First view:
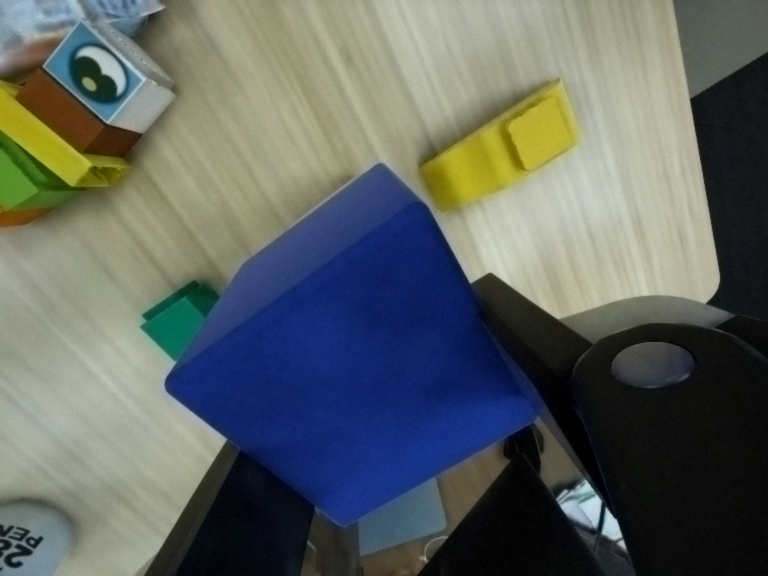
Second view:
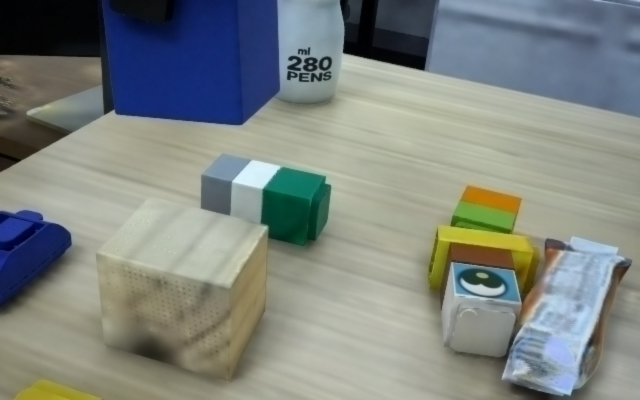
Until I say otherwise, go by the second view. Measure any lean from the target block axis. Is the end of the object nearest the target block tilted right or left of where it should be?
right

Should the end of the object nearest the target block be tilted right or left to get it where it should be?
left

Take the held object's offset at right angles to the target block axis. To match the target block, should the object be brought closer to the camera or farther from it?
Farther

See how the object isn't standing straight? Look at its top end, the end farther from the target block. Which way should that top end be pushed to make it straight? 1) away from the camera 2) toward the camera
2

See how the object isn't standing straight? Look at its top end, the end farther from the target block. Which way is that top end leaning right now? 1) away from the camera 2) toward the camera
1

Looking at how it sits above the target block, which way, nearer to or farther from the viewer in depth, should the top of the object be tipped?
Toward the viewer

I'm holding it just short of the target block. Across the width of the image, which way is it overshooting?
To the right.

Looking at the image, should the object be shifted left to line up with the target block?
Yes

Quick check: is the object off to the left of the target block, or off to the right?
It's off to the right.
